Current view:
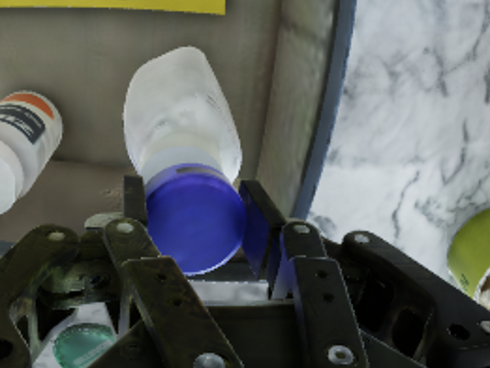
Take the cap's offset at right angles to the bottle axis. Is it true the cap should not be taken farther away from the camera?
Yes
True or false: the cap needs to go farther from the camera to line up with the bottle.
False
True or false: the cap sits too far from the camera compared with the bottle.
True
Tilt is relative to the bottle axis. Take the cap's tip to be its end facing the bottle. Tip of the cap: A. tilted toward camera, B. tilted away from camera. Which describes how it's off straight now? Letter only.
B
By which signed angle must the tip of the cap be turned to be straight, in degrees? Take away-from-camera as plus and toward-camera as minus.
-6°
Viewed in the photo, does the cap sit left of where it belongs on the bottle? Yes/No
No
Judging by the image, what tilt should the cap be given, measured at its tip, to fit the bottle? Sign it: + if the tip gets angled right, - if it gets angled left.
8°
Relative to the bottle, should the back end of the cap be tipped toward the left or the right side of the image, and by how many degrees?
Toward the left side, 8 degrees
